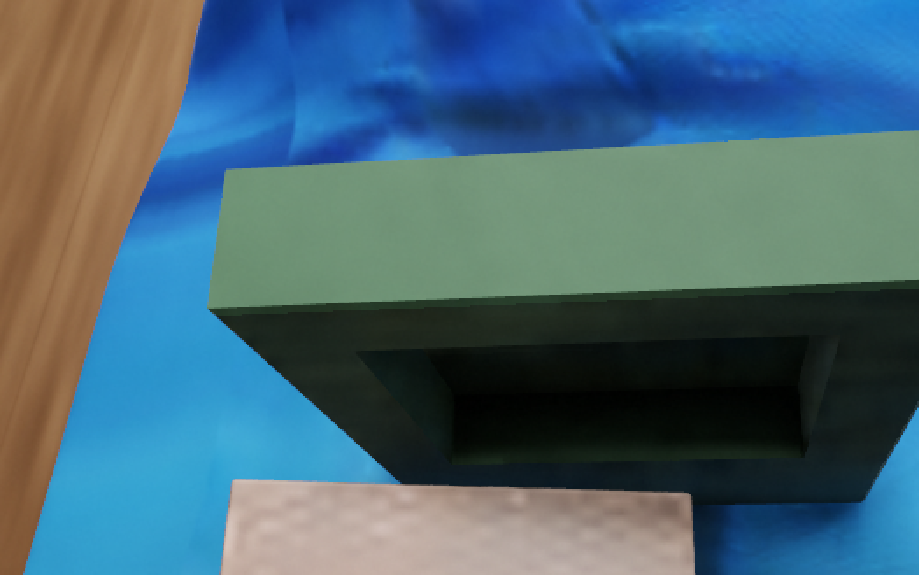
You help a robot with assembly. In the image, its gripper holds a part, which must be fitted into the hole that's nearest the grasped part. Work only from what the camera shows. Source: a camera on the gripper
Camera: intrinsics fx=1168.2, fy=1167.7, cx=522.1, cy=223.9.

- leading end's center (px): [460, 526]
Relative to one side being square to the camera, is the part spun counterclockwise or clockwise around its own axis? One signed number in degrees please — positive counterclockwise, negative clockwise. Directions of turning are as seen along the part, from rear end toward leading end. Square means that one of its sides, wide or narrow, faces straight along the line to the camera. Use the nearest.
0
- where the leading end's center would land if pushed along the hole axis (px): [463, 432]
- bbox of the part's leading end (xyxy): [229, 477, 692, 561]
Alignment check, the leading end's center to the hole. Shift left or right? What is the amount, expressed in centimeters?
right, 2.17 cm
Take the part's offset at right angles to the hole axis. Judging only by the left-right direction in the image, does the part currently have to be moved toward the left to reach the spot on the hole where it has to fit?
No
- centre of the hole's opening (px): [609, 411]
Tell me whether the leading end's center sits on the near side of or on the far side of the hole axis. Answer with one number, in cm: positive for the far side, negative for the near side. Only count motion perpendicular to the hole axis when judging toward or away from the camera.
1.27
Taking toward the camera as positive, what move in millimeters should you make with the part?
12.7 mm
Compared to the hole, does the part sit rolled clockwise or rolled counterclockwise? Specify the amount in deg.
clockwise, 12°
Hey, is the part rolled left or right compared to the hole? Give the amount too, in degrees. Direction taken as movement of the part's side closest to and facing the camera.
right, 12°
